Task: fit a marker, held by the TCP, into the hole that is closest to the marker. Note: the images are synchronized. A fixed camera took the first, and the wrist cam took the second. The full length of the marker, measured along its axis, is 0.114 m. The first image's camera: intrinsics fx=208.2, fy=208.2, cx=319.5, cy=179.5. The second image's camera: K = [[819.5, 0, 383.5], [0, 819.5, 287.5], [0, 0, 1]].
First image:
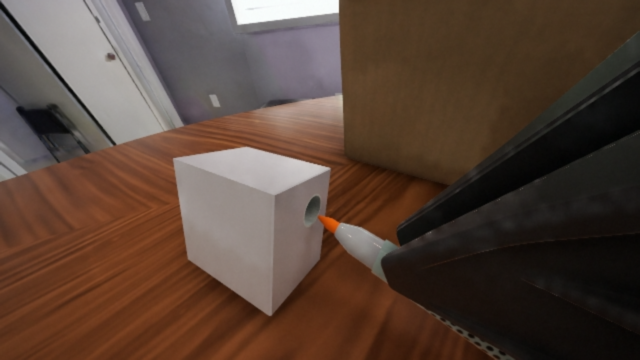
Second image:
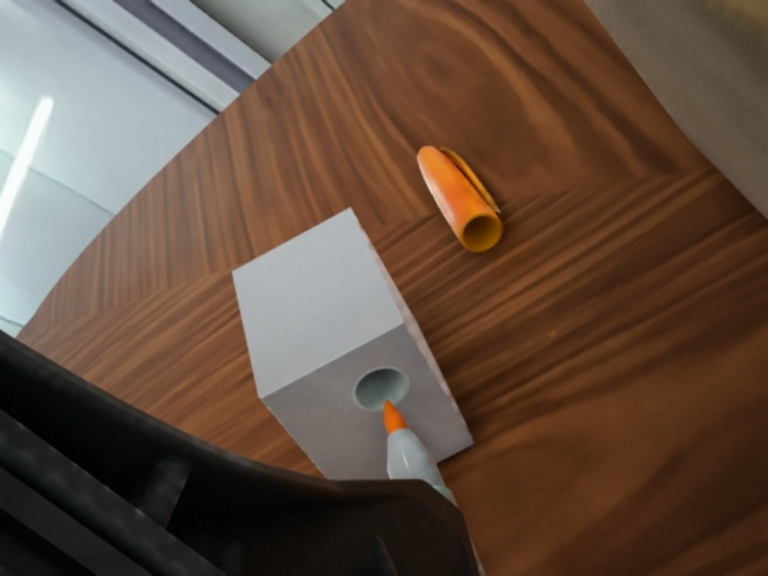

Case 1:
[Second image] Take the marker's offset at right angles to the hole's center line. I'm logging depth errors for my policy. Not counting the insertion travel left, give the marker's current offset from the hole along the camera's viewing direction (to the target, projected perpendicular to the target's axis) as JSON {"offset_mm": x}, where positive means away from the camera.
{"offset_mm": 2}
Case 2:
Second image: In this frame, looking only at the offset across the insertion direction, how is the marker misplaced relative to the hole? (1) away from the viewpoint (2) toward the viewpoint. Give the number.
1
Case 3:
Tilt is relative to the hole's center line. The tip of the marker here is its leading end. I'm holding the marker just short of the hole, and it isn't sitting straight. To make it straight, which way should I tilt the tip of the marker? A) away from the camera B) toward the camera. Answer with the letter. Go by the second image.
A
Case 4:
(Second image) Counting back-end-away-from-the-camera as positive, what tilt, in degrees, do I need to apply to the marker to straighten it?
-12 degrees
